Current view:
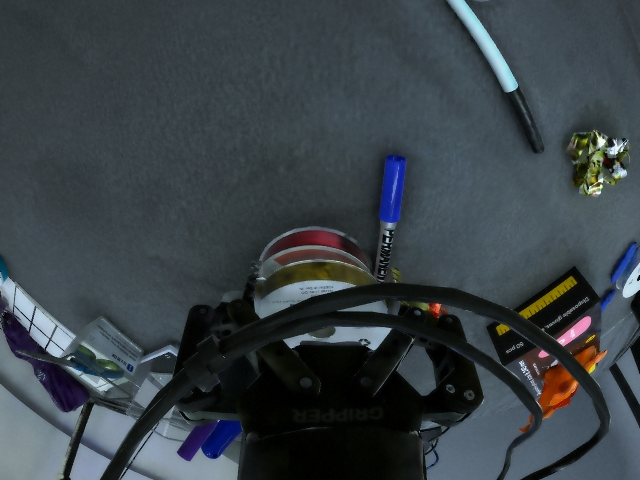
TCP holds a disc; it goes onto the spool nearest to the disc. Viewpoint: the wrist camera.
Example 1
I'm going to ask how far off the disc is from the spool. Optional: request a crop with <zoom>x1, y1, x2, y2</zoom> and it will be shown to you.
<zoom>210, 120, 480, 390</zoom>
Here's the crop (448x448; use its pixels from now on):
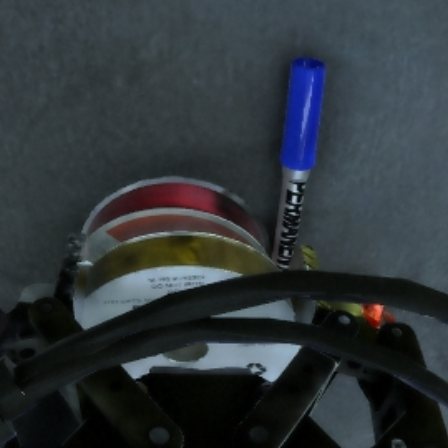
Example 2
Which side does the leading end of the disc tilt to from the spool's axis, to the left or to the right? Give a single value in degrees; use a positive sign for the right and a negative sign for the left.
-1
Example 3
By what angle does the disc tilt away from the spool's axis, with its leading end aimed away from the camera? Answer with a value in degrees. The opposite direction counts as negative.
-2
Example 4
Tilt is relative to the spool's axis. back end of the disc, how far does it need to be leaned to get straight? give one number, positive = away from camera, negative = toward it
-2°
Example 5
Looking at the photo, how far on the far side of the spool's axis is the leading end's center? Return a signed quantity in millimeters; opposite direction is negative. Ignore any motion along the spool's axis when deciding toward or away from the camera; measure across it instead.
-2
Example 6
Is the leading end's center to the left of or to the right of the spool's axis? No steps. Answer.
Right
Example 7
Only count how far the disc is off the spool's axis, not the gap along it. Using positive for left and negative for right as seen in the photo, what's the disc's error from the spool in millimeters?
-5 mm
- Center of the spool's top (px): (171, 294)
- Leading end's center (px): (182, 313)
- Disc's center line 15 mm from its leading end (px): (182, 339)
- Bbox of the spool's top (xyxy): [70, 210, 275, 356]
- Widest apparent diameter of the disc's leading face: 217 px
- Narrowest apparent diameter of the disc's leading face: 142 px
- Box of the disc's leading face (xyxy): [74, 230, 290, 372]
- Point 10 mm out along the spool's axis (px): (170, 309)
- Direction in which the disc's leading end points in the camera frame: [0.01, -0.59, 0.80]
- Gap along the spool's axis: 13 mm
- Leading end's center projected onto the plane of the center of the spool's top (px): (183, 292)
